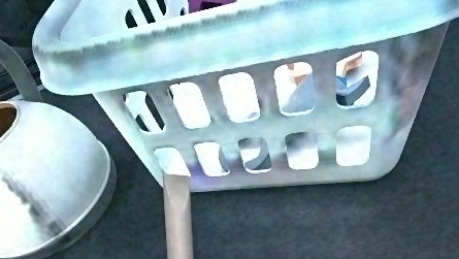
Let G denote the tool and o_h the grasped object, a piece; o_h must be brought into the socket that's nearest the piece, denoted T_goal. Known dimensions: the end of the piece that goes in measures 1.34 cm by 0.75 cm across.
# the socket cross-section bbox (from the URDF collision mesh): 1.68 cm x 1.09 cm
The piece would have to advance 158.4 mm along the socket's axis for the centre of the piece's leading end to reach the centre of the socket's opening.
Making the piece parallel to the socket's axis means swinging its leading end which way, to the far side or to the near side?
far side

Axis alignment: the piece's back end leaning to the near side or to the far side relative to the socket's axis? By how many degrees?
5° to the far side

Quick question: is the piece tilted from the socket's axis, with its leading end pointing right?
no

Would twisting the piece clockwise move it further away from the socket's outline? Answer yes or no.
Yes

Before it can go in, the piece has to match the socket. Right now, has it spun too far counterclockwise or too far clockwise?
clockwise
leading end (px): (175, 175)
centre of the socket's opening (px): (211, 11)
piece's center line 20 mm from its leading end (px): (177, 209)
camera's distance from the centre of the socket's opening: 33.5 cm
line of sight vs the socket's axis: 26°
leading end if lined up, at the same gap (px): (175, 175)
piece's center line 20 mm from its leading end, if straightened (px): (169, 206)
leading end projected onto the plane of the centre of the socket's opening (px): (211, 11)
